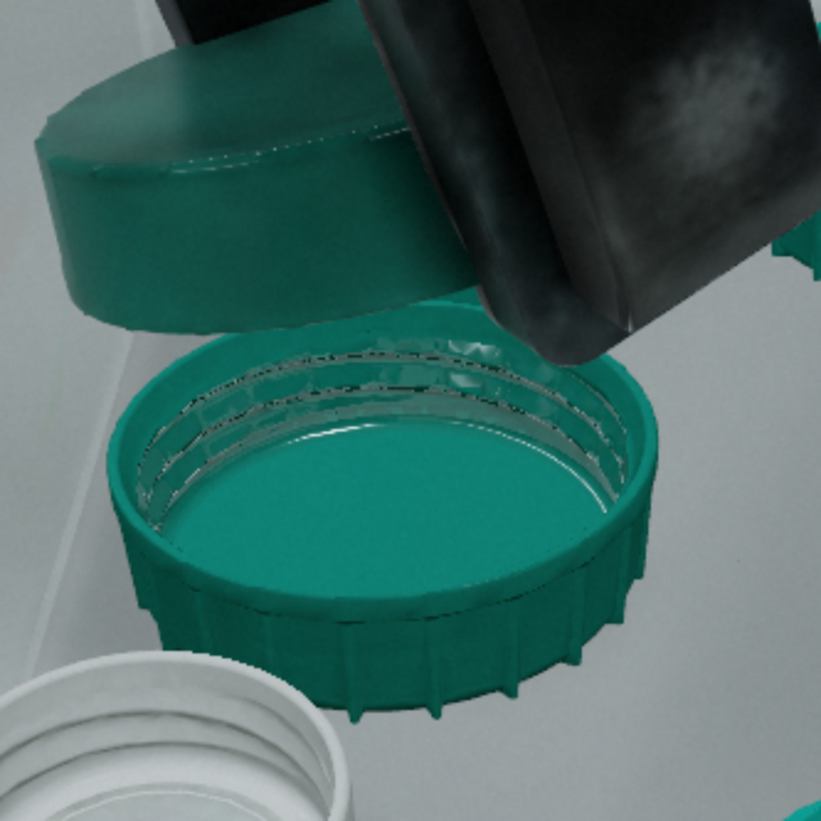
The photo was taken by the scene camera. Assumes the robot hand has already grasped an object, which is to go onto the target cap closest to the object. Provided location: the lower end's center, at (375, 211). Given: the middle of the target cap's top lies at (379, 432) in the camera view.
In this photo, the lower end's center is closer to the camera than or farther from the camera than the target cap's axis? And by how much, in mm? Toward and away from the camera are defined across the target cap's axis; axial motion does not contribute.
7.7 mm closer
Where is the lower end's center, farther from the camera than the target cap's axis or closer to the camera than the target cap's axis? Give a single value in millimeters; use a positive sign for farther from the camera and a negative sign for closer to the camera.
-7.7
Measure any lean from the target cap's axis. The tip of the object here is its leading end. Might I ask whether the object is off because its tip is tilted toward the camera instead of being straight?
Yes
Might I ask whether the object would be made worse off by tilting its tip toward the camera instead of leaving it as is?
Yes
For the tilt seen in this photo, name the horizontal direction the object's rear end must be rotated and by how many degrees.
Right, 8°
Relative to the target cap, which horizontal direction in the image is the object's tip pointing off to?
Right
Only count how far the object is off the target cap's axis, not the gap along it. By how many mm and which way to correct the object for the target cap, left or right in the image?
0.8 mm left
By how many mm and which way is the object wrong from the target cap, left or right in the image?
0.8 mm right
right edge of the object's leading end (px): (691, 140)
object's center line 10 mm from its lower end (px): (342, 63)
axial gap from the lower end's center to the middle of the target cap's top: 22.3 mm
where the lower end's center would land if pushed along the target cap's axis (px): (394, 490)
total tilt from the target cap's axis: 14°
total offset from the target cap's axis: 7.8 mm
